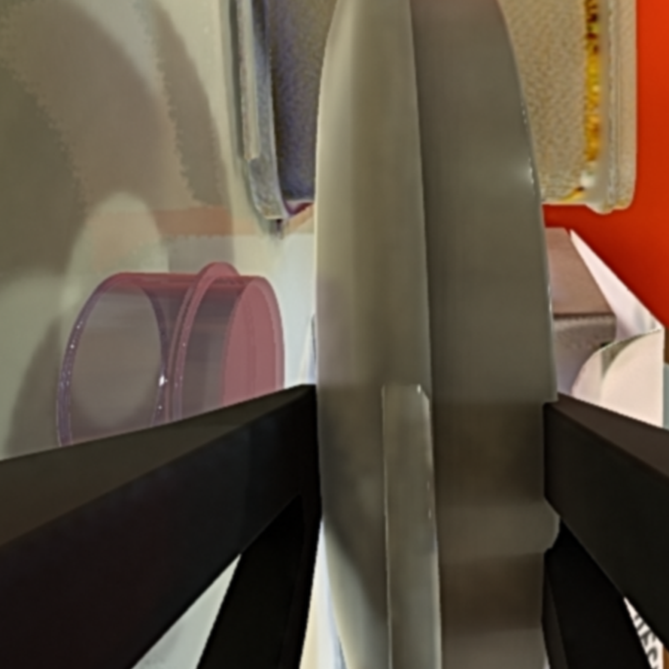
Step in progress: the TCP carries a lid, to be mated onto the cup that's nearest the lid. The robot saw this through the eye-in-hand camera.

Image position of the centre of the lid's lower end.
[337, 303]

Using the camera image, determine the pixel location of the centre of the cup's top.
[258, 380]

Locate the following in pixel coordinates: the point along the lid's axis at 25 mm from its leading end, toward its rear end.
[466, 300]

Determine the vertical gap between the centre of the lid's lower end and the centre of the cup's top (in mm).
16 mm

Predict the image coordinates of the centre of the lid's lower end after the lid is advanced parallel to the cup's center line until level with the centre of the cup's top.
[258, 304]

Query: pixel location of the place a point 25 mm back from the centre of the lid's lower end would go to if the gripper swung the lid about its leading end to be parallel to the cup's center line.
[467, 301]

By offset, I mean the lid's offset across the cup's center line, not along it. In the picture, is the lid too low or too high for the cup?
It's too high in the picture.

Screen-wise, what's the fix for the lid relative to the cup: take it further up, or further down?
Take it further down on the screen.

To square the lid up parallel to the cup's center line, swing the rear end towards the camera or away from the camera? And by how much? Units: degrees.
Towards, 6.7 degrees

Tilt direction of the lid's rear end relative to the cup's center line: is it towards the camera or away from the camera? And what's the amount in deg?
Away, 6.7 degrees

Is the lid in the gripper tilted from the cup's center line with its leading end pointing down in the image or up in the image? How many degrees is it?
Down, 0.9 degrees

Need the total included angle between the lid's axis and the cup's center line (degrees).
6.8 degrees
